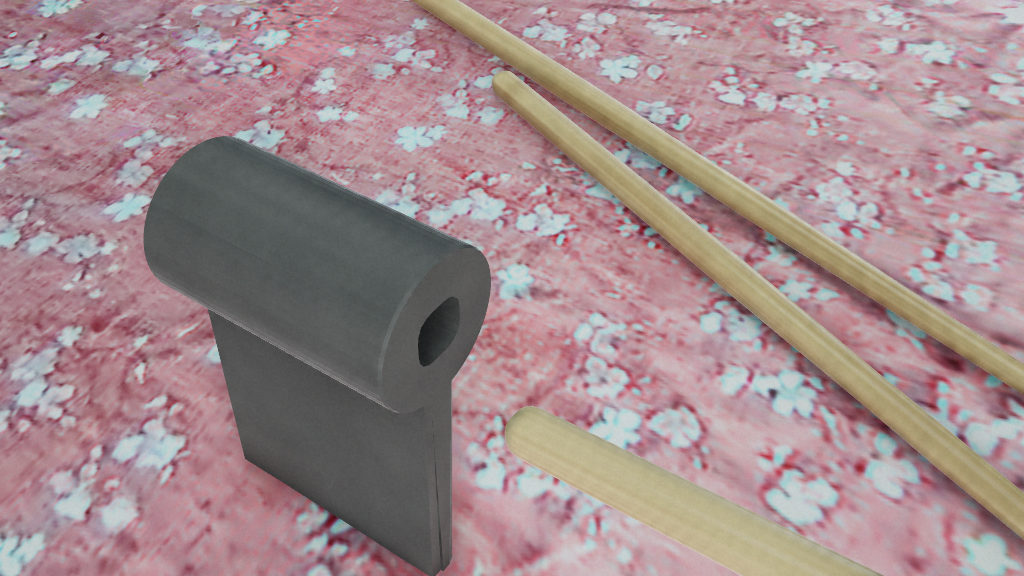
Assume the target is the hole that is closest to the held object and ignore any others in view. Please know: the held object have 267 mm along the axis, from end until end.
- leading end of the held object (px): (512, 424)
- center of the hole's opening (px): (439, 331)
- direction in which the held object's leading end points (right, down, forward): [-0.78, -0.33, 0.53]
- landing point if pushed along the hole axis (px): (421, 375)

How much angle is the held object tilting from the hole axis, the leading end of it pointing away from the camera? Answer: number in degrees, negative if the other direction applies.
8

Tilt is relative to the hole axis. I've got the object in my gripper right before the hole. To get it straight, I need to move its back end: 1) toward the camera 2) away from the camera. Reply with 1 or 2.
2

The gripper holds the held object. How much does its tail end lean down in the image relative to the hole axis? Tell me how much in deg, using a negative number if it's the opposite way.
-1

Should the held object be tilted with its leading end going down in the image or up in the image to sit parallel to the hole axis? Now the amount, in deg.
up, 1°
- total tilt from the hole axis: 8°
